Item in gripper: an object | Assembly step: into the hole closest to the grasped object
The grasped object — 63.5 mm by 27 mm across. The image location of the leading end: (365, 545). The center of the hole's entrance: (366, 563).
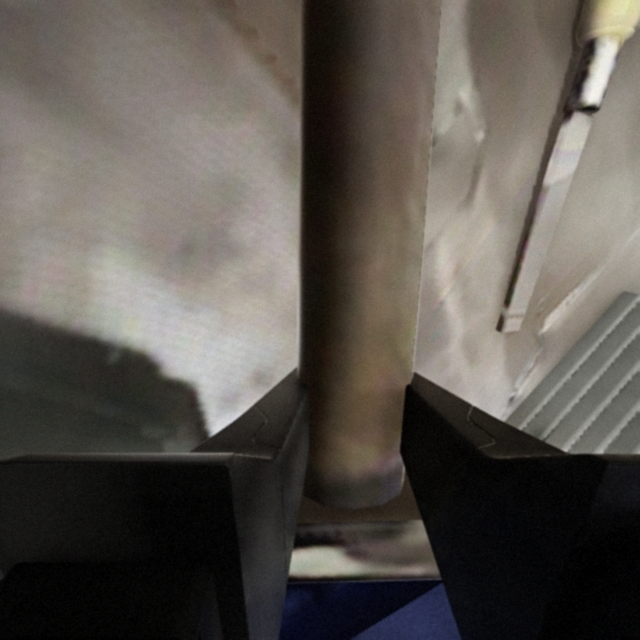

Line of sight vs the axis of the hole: 34°
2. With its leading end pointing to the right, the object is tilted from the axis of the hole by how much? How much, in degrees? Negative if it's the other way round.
-1
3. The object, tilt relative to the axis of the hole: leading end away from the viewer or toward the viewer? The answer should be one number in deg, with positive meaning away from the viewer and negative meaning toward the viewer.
-1
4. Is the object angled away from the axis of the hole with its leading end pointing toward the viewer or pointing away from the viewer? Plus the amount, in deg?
1° toward
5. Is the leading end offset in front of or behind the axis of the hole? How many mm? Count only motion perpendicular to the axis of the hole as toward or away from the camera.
4.3 mm behind
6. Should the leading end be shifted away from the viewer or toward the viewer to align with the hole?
Toward
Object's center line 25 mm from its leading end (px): (368, 488)
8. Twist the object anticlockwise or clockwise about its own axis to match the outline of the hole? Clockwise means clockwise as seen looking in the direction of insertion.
Anticlockwise
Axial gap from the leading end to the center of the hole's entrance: 2.8 mm
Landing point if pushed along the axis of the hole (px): (365, 550)
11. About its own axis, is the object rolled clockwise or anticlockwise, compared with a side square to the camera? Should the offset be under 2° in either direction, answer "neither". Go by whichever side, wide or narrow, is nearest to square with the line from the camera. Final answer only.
Anticlockwise
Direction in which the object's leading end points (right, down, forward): [0.01, 0.95, 0.32]
